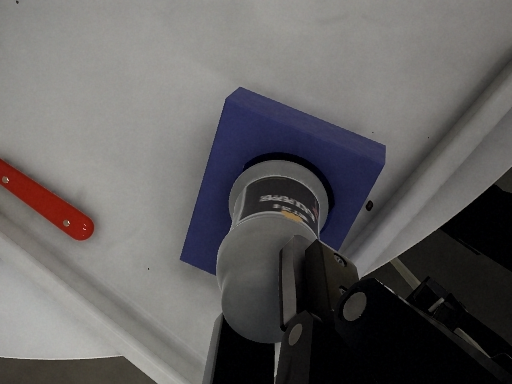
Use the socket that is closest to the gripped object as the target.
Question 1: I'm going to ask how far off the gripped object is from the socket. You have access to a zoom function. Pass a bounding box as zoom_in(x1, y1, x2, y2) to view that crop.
zoom_in(80, 50, 380, 350)
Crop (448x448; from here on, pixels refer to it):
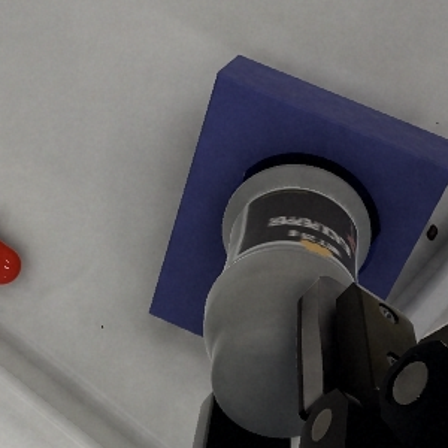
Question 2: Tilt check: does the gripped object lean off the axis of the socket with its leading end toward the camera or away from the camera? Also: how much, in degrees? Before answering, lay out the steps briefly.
Leading end at x=296, y=230
50 mm back along its center line: x=284, y=332
If it were straight, that would be at x=249, y=332
The difference has a component of 12.5 px toward the camera
At about 3.3 px/mm, that's 12.5 / 3.3 = 3.8 mm
Its back end leans asin(3.8 / 50) = 4° that way, so its leading end points away from the camera
So: 4 degrees away
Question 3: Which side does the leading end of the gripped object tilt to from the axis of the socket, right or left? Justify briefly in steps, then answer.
Leading end at x=296, y=230
50 mm back along its center line: x=284, y=332
If it were straight, that would be at x=249, y=332
The difference has a component of 31.3 px right
At about 4.31 px/mm, that's 31.3 / 4.31 = 7.3 mm
Its back end leans asin(7.3 / 50) = 8° that way, so its leading end points left
So: Left
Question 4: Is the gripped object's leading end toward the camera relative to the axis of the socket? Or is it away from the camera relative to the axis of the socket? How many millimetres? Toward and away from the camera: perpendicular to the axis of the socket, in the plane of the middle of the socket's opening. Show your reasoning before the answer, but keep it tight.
Leading end at x=296, y=230, socket at x=301, y=225
Gap along the axis ≈ 9.6 mm
Pushed straight in, it lands at x=302, y=216
Its miss has a component of 9.0 px toward the camera
Scale that way ≈ 2.75 px/mm
Offset = 9.0 / 2.75 = 3.3 mm
So: 3.3 mm toward
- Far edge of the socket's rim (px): x=275, y=282
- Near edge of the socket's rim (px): x=331, y=160
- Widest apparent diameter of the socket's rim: 156 px
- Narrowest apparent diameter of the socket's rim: 134 px
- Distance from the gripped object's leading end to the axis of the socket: 3.4 mm
